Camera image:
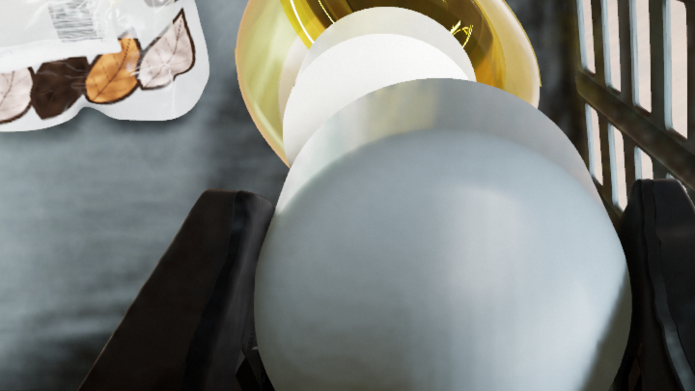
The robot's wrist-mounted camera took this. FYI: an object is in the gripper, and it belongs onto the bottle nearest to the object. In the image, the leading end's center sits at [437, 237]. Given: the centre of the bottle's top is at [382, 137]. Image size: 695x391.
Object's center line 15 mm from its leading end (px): [440, 294]
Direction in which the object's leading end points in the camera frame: [0.02, -0.36, 0.93]
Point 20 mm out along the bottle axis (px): [378, 181]

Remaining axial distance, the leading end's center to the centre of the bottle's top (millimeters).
Can't tell exactly from nearly end-on: roughly 21 to 36 mm. A look from the side would help.
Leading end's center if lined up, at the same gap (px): [374, 219]
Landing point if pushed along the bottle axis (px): [431, 151]
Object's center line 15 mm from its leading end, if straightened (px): [441, 294]

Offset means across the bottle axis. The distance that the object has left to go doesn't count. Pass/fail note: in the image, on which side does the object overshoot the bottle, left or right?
Right

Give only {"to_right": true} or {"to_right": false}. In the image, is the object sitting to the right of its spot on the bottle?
{"to_right": true}

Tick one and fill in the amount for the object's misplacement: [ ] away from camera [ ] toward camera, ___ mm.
Away from camera, 1.9 mm

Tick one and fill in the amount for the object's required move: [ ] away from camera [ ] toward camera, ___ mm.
Toward camera, 1.9 mm

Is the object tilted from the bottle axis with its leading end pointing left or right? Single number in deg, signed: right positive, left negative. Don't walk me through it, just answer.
0.6
